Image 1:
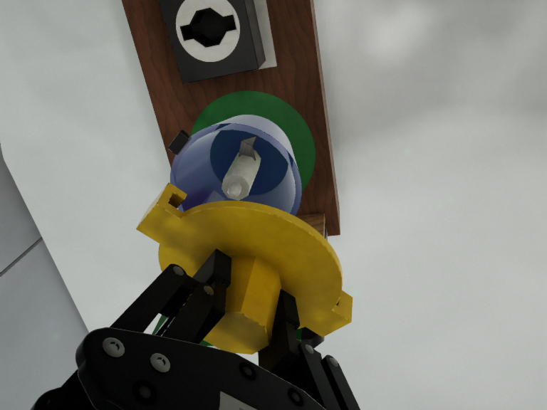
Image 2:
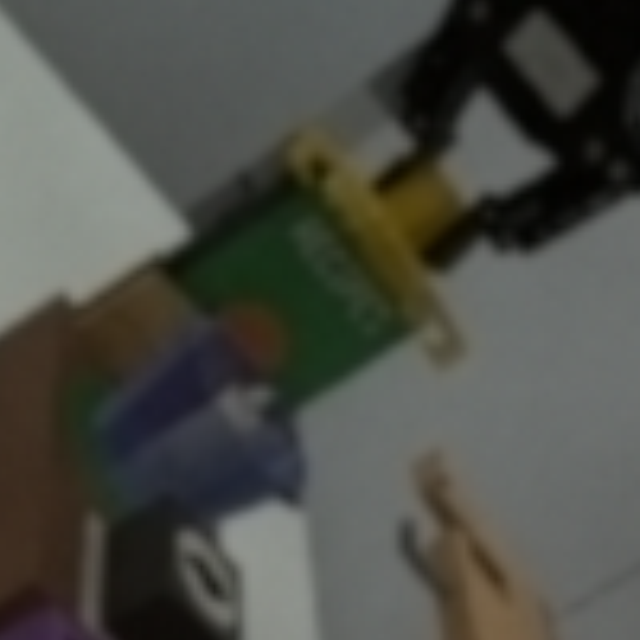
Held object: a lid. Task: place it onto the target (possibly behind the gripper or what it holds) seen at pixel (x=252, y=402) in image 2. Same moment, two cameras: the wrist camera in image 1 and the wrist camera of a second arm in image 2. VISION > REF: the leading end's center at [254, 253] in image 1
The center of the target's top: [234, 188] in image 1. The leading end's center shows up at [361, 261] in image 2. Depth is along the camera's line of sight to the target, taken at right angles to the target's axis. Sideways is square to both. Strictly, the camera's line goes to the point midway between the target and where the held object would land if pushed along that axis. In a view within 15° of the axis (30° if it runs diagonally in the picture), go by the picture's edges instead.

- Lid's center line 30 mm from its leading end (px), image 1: [236, 318]
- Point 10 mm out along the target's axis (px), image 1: [230, 196]
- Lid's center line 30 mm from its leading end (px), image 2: [438, 205]
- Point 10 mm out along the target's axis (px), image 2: [277, 386]
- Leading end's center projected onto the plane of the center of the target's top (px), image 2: [220, 356]
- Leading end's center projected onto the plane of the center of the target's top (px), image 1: [272, 193]
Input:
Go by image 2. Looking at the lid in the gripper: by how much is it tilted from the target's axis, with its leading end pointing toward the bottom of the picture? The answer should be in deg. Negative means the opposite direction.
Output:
+1
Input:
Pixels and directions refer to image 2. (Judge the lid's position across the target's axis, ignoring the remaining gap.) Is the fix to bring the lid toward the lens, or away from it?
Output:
Away from the lens, 4.3 mm.
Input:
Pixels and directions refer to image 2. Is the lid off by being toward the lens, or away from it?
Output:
Toward the lens, 4.3 mm.
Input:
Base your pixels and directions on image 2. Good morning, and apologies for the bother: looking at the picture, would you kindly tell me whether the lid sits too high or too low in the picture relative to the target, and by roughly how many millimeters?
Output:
Too high, by 18.6 mm
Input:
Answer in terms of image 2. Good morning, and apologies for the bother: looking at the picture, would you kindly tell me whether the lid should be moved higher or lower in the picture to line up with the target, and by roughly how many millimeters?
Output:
Lower, by 18.6 mm
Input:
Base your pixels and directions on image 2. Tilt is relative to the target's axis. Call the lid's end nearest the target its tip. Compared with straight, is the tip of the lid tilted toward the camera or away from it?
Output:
The tip is tilted 15° toward the camera.
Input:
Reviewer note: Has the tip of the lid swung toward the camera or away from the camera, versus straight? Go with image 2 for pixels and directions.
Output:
The tip has swung 15° toward the camera.
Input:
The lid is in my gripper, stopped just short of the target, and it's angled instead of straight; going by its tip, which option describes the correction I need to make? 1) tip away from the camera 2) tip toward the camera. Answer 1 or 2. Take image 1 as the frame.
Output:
1
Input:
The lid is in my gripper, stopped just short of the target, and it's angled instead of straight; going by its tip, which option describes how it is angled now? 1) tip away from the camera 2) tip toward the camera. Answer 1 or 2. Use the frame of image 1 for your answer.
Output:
2
